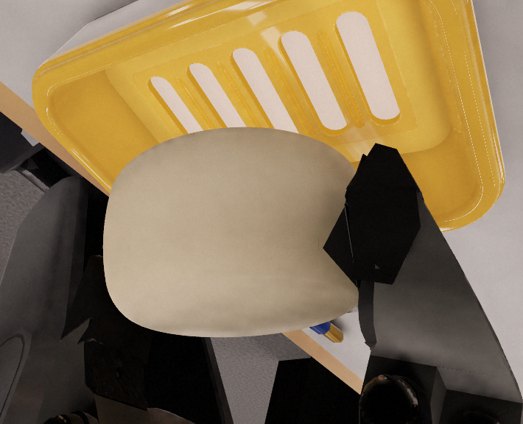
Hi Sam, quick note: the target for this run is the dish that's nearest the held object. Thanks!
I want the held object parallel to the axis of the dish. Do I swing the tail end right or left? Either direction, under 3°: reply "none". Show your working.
Leading end at (235, 193)
30 mm back along its center line: (241, 300)
If it were straight, that would be at (201, 288)
The difference has a component of 42.0 px right
At about 4.14 px/mm, that's 42.0 / 4.14 = 10.1 mm
Its tail end leans asin(10.1 / 30) = 20° that way, so its leading end points left
=> left
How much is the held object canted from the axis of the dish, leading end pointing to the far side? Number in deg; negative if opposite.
-6
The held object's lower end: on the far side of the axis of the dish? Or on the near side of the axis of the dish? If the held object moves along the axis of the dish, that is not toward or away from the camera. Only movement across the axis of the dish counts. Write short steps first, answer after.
Leading end at (235, 193), dish at (247, 157)
Gap along the axis ≈ 17.8 mm
Pushed straight in, it lands at (251, 147)
Its miss has a component of 10.3 px to the near side
Scale that way ≈ 2.26 px/mm
Offset = 10.3 / 2.26 = 4.6 mm
=> near side
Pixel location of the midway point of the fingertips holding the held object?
(241, 219)
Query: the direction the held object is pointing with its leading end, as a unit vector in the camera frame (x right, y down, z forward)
[-0.05, -0.89, 0.45]
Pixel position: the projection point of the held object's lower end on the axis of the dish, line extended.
(231, 202)
